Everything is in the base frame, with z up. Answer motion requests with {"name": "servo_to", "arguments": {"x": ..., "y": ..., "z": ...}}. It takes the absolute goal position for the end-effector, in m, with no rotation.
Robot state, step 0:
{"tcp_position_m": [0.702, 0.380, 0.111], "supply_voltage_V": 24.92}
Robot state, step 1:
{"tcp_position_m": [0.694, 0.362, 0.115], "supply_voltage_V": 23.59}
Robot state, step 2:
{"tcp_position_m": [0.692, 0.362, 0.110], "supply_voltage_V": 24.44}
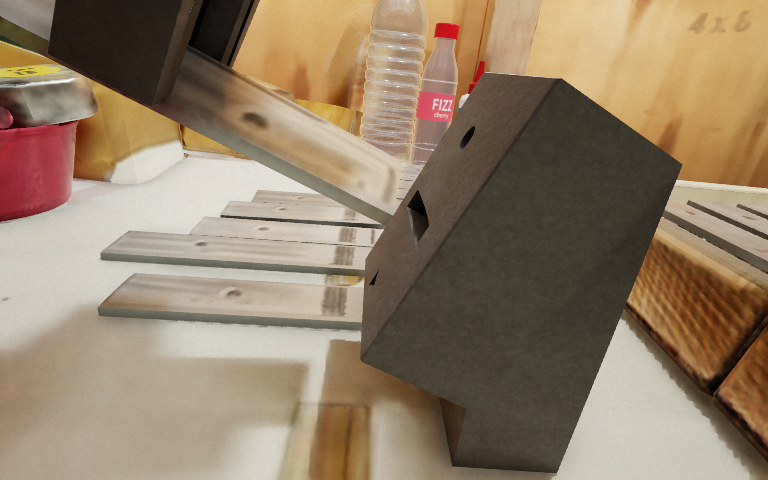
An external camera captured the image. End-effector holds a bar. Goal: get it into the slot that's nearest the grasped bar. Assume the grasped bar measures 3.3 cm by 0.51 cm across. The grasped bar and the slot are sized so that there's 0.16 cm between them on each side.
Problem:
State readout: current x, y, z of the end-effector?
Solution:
[0.692, 0.362, 0.110]
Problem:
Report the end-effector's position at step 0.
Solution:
[0.702, 0.380, 0.111]
